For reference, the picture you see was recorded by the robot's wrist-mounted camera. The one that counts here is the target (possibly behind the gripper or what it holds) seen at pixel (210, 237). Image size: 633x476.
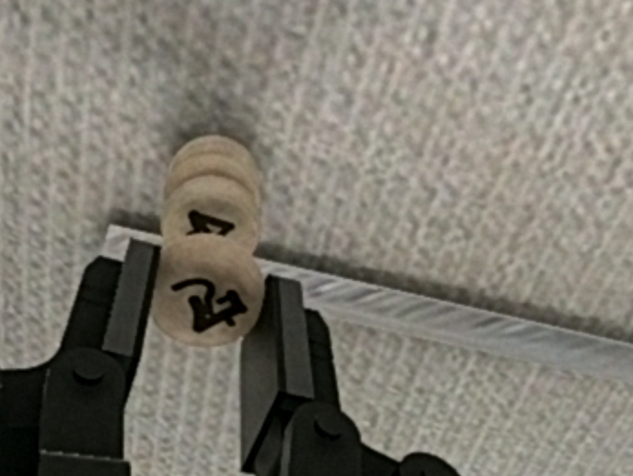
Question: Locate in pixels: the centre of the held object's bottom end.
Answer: x=206, y=275
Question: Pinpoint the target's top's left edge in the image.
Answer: x=162, y=233
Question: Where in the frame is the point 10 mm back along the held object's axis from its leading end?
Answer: x=204, y=304
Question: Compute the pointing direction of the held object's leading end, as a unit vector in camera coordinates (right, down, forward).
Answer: [0.01, -0.57, 0.82]
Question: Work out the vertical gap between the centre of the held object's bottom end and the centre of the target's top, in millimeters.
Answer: 23
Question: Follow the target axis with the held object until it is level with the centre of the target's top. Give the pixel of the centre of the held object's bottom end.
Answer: x=211, y=218
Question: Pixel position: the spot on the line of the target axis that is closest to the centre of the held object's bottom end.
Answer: x=205, y=295
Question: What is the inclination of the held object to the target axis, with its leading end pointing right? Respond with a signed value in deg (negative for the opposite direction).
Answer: 0
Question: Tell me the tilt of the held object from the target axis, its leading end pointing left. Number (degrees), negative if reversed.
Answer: 0
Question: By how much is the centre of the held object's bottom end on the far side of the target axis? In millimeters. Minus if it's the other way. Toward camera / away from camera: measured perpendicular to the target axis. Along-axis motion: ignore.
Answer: -6
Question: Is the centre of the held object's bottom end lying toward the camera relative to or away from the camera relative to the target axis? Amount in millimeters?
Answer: 6 mm toward
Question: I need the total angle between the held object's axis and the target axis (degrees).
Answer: 1
